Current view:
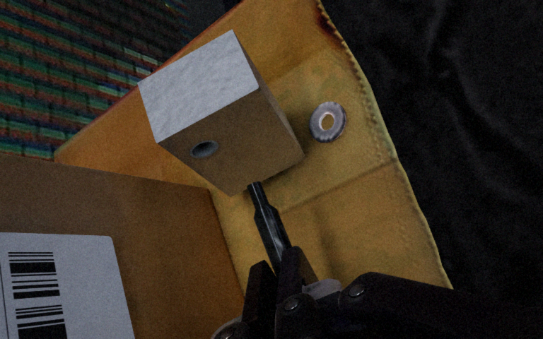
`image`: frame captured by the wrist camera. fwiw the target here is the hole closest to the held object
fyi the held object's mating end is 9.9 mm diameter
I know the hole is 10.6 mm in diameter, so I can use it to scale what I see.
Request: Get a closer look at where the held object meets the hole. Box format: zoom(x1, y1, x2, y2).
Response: zoom(120, 70, 320, 270)
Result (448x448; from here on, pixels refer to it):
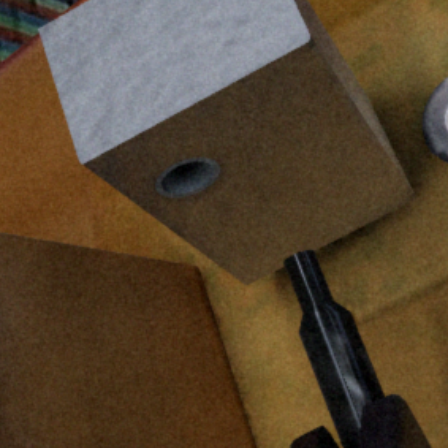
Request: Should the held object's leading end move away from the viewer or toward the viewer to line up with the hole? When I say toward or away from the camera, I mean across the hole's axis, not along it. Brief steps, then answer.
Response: Leading end at (298, 257), hole at (187, 178)
Gap along the axis ≈ 28.1 mm
Pushed straight in, it lands at (248, 134)
Its miss has a component of 18.9 px toward the viewer
Scale that way ≈ 2.73 px/mm
Offset = 18.9 / 2.73 = 6.9 mm
Answer: away
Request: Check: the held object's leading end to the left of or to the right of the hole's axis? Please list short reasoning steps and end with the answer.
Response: Leading end at (298, 257), hole at (187, 178)
Gap along the axis ≈ 28.1 mm
Pushed straight in, it lands at (248, 134)
Its miss has a component of 72.4 px to the right
Scale that way ≈ 5.15 px/mm
Offset = 72.4 / 5.15 = 14.1 mm
Answer: right
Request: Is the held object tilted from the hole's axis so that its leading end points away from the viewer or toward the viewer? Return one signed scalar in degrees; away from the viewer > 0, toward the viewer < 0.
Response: -9
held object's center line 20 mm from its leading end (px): (339, 359)
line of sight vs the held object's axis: 74°
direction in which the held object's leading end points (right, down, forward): [-0.36, -0.88, 0.30]
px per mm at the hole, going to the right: 5.1
